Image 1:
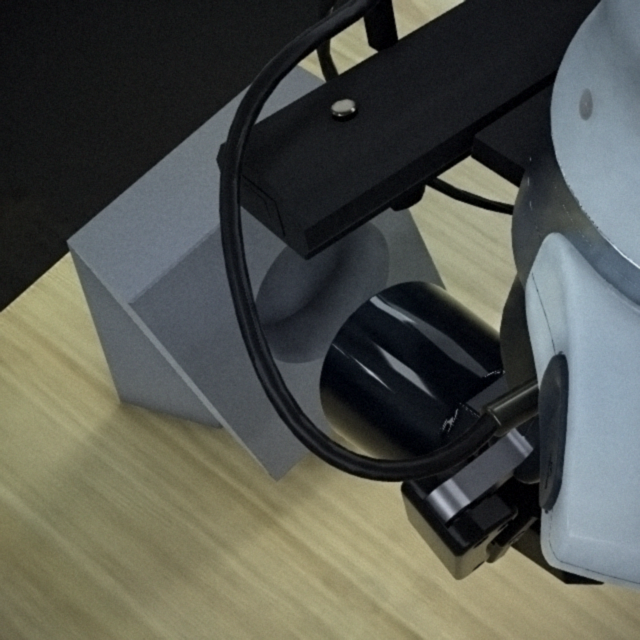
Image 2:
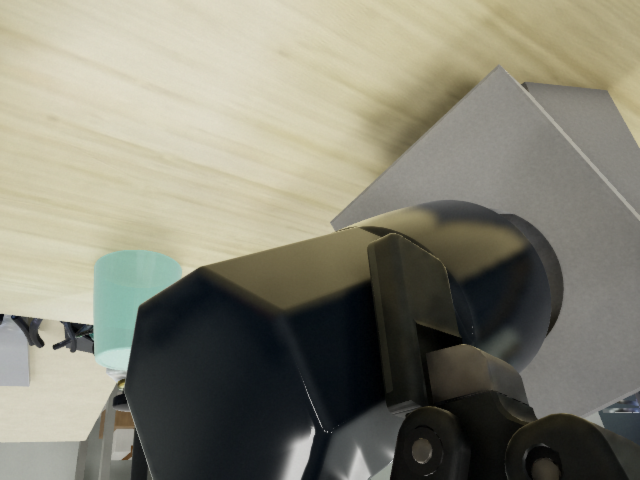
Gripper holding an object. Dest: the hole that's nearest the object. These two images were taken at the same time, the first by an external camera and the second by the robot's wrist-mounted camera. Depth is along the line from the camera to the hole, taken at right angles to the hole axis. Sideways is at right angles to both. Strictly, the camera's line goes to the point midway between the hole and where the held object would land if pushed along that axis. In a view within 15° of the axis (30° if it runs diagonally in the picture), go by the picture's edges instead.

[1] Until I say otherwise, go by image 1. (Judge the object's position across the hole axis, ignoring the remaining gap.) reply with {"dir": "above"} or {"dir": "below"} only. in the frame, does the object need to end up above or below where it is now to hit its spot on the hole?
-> {"dir": "above"}

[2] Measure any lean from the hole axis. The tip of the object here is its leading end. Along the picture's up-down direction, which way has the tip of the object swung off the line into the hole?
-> Downward

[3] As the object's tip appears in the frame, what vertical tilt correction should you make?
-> Tip tilted up

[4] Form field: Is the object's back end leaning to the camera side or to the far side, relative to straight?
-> The back end leans 7° to the camera side.

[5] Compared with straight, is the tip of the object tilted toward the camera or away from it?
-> The tip is tilted 7° away from the camera.

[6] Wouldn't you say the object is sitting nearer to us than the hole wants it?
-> Yes

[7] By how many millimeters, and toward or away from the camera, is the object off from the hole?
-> 8.9 mm toward the camera.
